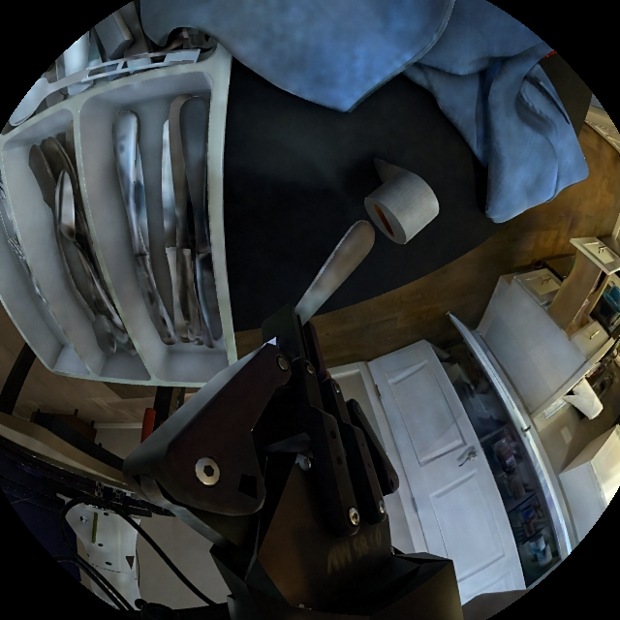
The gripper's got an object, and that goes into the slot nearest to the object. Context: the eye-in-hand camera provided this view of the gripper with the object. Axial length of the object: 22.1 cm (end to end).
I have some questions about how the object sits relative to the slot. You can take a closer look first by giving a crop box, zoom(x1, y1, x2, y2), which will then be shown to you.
zoom(250, 150, 420, 320)
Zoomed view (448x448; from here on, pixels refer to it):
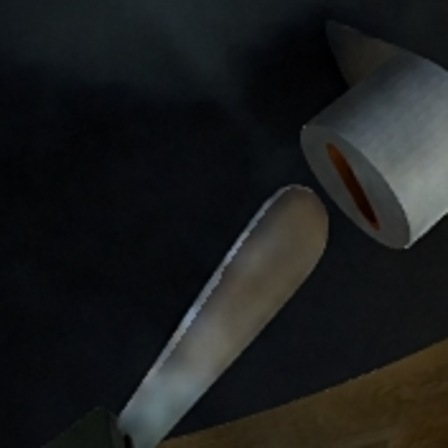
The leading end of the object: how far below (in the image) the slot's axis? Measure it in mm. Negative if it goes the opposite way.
-3.1
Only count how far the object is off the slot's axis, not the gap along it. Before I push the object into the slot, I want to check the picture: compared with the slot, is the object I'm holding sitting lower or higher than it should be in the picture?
higher
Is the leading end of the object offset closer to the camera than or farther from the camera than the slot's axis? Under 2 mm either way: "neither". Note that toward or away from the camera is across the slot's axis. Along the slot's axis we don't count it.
neither
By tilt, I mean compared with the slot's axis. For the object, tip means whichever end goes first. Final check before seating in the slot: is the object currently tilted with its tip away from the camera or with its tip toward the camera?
It is tilted with its tip 14° away from the camera.
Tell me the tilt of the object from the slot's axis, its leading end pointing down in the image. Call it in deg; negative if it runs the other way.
-10
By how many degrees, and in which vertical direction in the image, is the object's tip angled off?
10° up
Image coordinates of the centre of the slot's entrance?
[354, 188]
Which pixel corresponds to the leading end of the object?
[319, 200]
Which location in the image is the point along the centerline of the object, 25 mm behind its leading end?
[257, 277]
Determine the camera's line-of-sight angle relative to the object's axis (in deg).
59
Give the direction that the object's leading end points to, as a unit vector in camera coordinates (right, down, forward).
[0.61, -0.78, 0.12]
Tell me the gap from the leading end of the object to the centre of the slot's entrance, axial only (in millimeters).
8.8
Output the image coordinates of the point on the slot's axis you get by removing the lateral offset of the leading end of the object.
[327, 210]
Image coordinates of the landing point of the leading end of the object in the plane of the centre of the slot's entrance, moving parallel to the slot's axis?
[345, 177]
